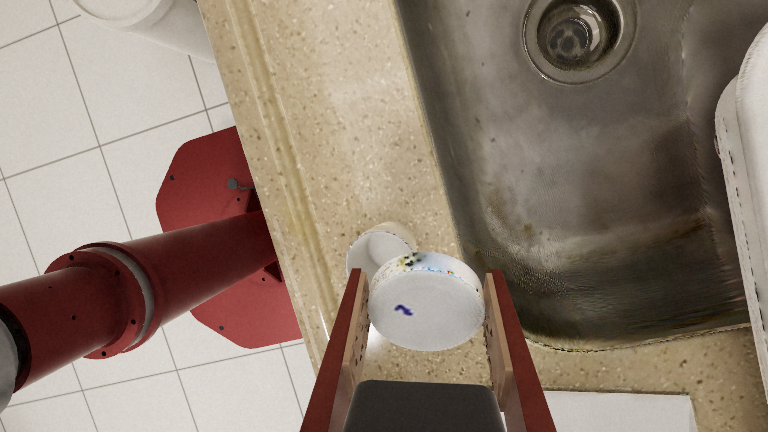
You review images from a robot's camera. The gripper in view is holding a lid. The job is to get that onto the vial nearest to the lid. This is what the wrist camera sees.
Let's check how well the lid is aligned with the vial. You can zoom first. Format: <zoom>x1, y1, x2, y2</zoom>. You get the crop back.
<zoom>270, 162, 540, 432</zoom>
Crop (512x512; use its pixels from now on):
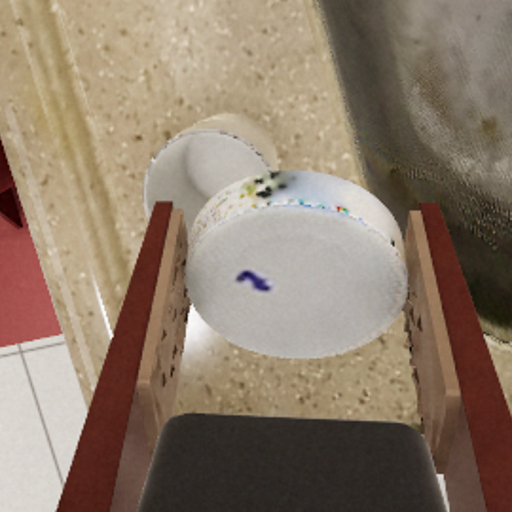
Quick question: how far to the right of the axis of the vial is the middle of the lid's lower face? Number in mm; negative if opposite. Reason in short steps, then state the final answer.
Leading end at (294, 251), vial at (209, 196)
Gap along the axis ≈ 53.1 mm
Pushed straight on, it lands at (298, 187)
Its miss has a component of 82.3 px right
Scale that way ≈ 3.58 px/mm
Offset = 82.3 / 3.58 = 23.0 mm
Answer: 23.0
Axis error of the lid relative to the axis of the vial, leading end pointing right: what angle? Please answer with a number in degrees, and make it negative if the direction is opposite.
-8
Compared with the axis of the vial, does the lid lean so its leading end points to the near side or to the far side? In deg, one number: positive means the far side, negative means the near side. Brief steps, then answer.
Leading end at (294, 251)
10 mm back along its center line: (294, 289)
If it were straight, that would be at (293, 269)
The difference has a component of 20.5 px to the far side
At about 5.05 px/mm, that's 20.5 / 5.05 = 4.1 mm
Its tail end leans asin(4.1 / 10) = 24° that way, so its leading end points to the near side
Answer: -24
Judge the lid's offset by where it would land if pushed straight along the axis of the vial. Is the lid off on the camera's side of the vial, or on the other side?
the camera's side
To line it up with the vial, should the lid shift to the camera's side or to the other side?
the other side
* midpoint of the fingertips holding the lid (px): (294, 248)
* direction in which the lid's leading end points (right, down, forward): [0.09, -0.54, 0.84]
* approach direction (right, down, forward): [0.13, -0.12, 0.98]
